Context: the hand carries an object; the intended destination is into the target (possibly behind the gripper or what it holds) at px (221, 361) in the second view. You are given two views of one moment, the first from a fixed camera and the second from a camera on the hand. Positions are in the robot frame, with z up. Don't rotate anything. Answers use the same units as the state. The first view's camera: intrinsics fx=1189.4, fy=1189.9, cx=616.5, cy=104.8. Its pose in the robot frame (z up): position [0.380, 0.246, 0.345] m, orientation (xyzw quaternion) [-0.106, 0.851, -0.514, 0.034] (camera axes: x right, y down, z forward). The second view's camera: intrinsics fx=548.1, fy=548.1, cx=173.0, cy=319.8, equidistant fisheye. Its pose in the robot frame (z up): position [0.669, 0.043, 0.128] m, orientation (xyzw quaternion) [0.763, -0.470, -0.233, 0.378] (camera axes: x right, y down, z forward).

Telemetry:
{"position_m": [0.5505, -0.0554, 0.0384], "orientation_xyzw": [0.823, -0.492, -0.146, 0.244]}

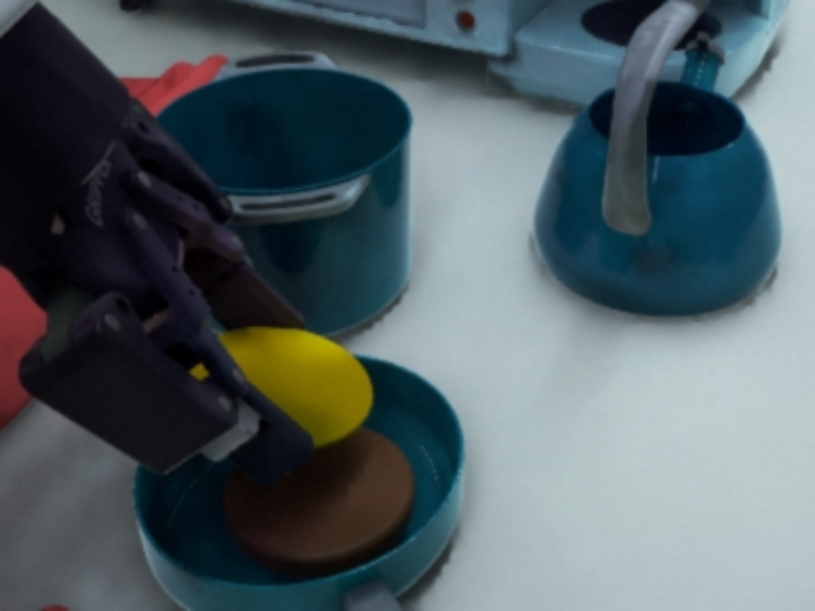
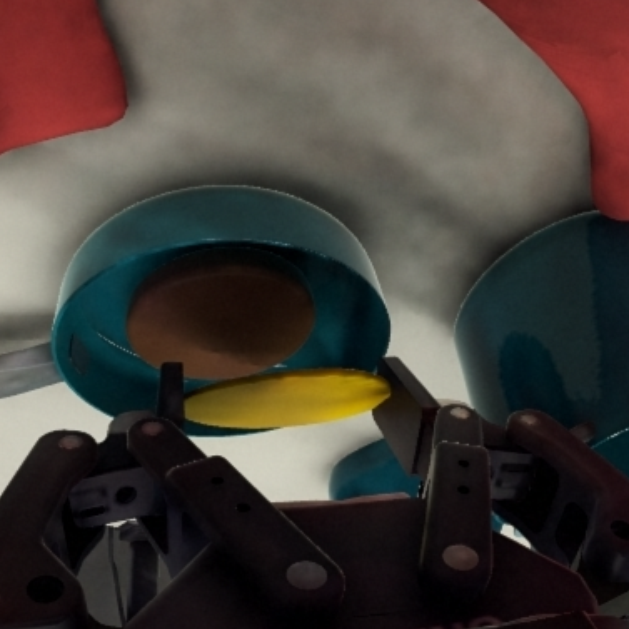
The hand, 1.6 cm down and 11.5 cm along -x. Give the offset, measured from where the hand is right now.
[-0.1150, 0.0000, -0.0160]
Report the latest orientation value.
[0.823, -0.492, -0.146, 0.244]
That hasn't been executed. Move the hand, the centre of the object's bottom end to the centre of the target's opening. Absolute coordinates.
[0.5363, -0.0426, 0.0200]
